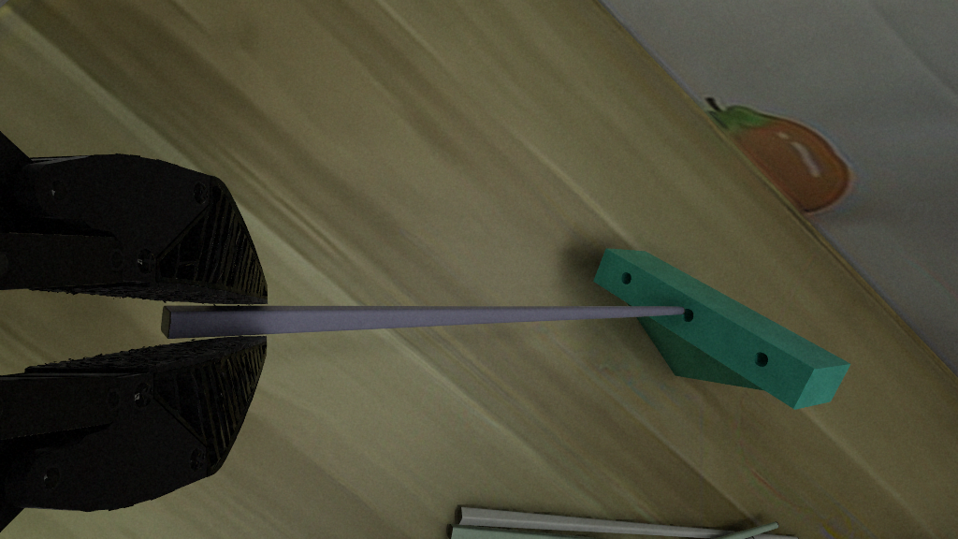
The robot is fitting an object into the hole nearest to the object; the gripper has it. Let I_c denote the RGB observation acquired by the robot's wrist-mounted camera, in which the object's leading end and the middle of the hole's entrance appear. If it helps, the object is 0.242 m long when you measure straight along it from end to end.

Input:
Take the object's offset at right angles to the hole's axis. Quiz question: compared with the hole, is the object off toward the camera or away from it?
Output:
Away from it
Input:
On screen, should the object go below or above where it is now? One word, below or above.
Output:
below
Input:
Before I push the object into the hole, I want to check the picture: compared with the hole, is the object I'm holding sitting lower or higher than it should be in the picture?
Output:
higher
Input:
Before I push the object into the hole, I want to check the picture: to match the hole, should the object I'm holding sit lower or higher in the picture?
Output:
lower
